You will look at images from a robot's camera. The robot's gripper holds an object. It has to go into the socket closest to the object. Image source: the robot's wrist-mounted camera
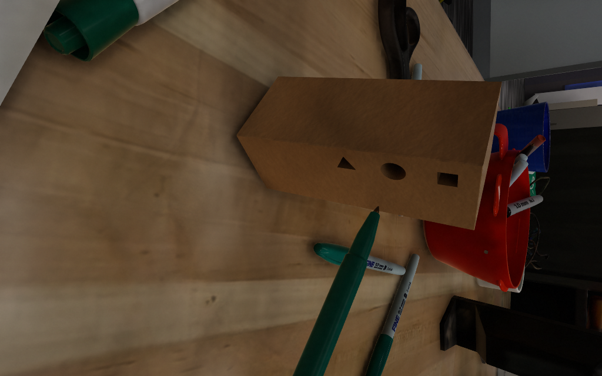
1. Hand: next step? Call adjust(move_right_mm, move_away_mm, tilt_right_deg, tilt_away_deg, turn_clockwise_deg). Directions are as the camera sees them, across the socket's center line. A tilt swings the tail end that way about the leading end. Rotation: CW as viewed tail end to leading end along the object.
adjust(0.4, 2.2, 1, -6, 0)

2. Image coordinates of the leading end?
(378,206)

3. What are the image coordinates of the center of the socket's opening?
(392,171)

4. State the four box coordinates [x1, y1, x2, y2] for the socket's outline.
[380, 162, 405, 179]

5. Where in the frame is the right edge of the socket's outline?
(405,176)

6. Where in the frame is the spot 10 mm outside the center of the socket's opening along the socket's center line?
(385,191)

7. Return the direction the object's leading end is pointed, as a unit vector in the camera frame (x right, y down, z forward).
[0.43, -0.82, 0.38]

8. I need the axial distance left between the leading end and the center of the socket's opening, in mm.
18.6

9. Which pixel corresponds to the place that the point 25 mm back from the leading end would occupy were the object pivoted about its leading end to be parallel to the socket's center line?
(354,267)

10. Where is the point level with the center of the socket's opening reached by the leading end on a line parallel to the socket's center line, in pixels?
(393,168)
